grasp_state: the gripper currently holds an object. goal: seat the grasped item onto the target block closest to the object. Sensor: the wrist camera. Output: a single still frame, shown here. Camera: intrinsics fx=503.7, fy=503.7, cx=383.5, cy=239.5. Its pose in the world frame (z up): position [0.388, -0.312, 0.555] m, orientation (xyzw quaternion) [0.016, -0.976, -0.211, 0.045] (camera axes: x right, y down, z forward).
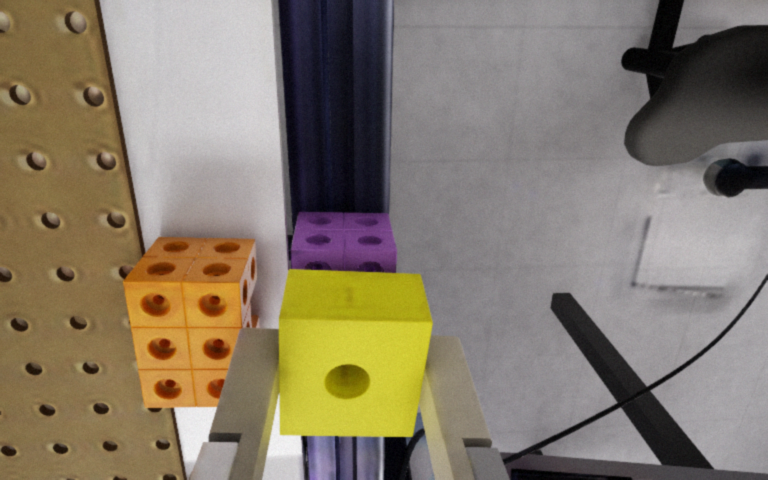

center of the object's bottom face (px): (351, 327)
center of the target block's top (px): (343, 315)
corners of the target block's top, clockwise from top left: (289, 249), (398, 250), (389, 373), (293, 375)
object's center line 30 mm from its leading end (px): (352, 382)
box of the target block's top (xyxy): [289, 249, 398, 375]
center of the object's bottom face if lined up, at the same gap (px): (343, 327)
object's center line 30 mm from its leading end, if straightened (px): (353, 378)
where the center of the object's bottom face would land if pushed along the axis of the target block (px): (350, 315)
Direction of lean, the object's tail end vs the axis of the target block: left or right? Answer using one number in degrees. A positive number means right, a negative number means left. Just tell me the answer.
-1
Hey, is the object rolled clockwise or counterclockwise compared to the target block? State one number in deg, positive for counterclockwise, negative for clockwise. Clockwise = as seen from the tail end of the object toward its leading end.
-2
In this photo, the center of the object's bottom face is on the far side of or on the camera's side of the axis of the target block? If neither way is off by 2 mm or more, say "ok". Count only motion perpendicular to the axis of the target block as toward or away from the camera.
ok
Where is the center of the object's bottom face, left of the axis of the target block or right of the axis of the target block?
right
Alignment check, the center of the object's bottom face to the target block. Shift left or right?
left
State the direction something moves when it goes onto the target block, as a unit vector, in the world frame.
[0.00, 0.00, -1.00]
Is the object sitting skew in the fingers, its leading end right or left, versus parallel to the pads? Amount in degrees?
0 deg
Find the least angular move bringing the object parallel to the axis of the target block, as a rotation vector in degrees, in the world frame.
[3, -1, 0]
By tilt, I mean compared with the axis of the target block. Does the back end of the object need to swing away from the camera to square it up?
No
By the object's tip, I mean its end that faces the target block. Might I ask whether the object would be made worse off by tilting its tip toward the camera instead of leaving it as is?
Yes
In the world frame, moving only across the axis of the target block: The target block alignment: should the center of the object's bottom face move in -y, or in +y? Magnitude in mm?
0 mm
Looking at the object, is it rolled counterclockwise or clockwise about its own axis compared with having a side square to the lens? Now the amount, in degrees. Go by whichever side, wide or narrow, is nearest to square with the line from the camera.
clockwise, 4 deg
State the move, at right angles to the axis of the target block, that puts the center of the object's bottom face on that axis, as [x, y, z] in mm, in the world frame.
[3.1, -0.1, 0.0]
